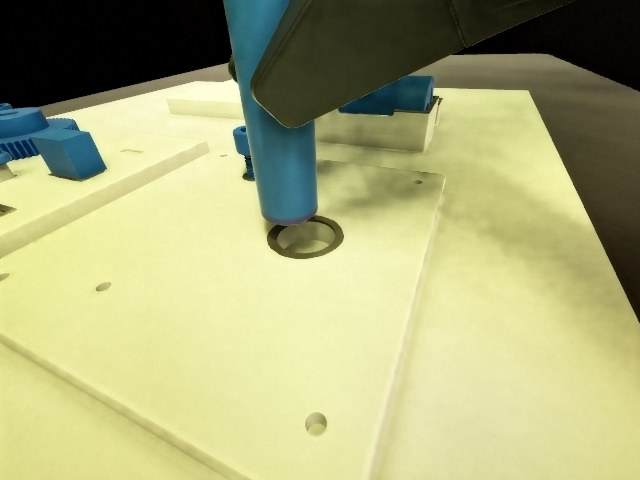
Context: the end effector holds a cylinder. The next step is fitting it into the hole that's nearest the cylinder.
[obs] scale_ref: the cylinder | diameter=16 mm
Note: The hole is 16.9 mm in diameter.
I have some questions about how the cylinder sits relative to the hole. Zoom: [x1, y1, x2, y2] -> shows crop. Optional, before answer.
[160, 0, 510, 350]
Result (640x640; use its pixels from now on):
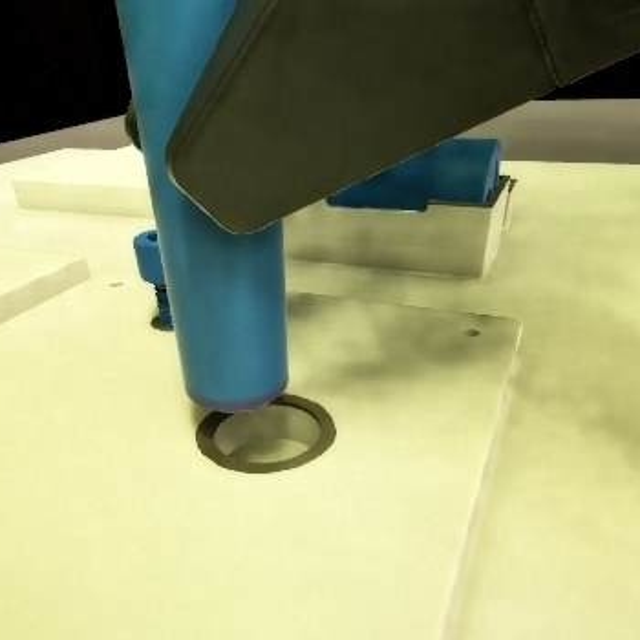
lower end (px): (237, 383)
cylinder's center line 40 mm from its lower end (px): (204, 76)
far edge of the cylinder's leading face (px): (235, 357)
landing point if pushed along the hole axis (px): (241, 421)

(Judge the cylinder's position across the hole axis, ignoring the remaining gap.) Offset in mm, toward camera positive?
-2.9 mm

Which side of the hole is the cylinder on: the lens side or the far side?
the far side

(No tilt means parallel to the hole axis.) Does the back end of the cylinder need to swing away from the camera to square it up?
Yes

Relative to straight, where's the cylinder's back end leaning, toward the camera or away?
It's leaning toward the camera.
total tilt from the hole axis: 3°
